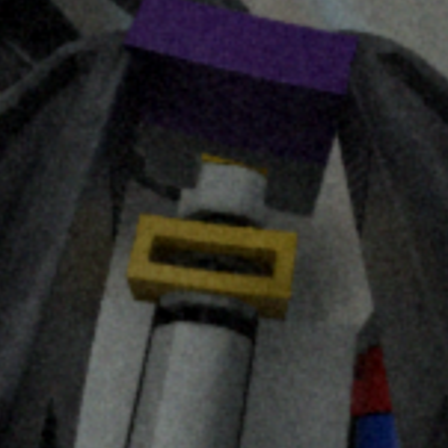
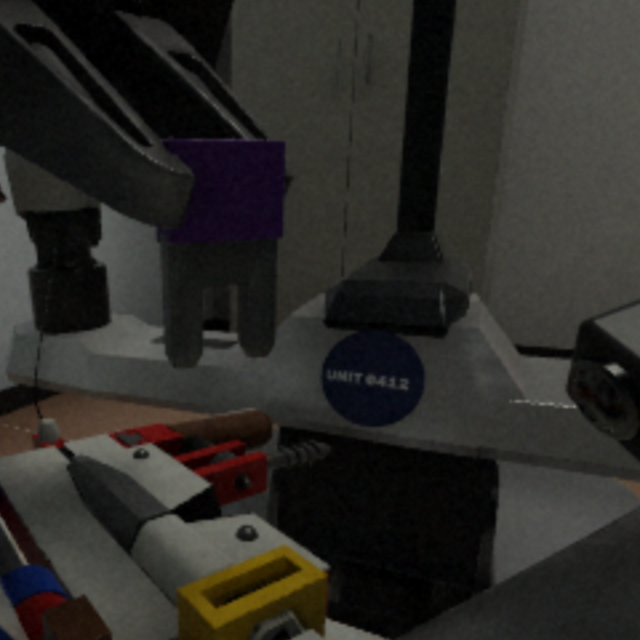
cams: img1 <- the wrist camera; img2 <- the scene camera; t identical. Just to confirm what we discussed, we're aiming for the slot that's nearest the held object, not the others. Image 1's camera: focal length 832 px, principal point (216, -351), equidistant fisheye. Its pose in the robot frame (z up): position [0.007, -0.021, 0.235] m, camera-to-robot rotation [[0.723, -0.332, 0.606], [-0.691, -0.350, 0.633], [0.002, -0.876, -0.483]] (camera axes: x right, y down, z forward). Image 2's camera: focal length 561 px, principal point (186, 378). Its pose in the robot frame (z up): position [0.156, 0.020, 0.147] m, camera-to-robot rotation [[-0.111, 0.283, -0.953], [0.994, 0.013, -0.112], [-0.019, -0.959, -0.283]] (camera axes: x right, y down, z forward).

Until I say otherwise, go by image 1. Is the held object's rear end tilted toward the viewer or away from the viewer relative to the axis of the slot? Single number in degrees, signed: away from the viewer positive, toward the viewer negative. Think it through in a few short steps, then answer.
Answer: If it were straight, the held object would be seen about 23° from end-on
It's seen about 23° from end-on
Its rear end leans 23 - 23 = 0°
Answer: 0
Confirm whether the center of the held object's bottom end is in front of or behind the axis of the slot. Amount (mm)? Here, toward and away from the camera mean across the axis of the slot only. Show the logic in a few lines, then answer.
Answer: Image 1: leading end at (231, 195), slot at (212, 257)
Image 2: leading end at (221, 361), slot at (252, 580)
Let g be the gap along the axis, d the offset away from image 1's camera, and s the offset to the right in image 1
s ≈ 2.9 mm
In image 1 it looks 9.6 mm out along the axis: 0.33 g + 0.95 d - 0.02 s = 9.6
In image 2 it looks 42.5 mm out along the axis: 0.81 g - 0.41 d - 0.42 s = 42.5
Solving: g = 50.3 mm, d = -7.3 mm
Answer: in front, 7.3 mm
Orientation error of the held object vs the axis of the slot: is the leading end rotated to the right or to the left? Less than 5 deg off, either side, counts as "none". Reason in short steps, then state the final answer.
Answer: Leading end at (231, 195)
30 mm back along its center line: (238, 98)
If it were straight, that would be at (235, 98)
The difference has a component of 3.1 px to the right
At about 8.61 px/mm, that's 3.1 / 8.61 = 0.4 mm
Its rear end leans asin(0.4 / 30) = 1° that way, so its leading end points to the left
Answer: none
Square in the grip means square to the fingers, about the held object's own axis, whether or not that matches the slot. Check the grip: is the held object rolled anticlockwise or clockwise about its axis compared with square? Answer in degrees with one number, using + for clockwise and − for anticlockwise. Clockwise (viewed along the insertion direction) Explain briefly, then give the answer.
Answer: Across its leading end, its midline runs from (156, 175) to (307, 212)
Square in the fingers, that would run from (152, 192) to (309, 195)
So it's rolled about 15° clockwise
Answer: 15
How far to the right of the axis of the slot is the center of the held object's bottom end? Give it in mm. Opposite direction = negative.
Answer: 2.9
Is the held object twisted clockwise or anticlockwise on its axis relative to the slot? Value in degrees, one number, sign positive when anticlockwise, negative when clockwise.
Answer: -8
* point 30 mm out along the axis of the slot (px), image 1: (212, 203)
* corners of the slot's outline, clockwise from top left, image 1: (153, 234), (277, 250), (274, 278), (147, 262)
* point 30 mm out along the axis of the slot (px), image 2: (254, 459)
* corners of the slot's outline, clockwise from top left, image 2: (199, 592), (284, 556), (303, 569), (215, 608)
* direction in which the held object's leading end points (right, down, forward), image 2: [0.03, 0.96, 0.29]
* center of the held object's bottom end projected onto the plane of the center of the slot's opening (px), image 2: (222, 570)
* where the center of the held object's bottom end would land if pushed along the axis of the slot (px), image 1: (227, 289)
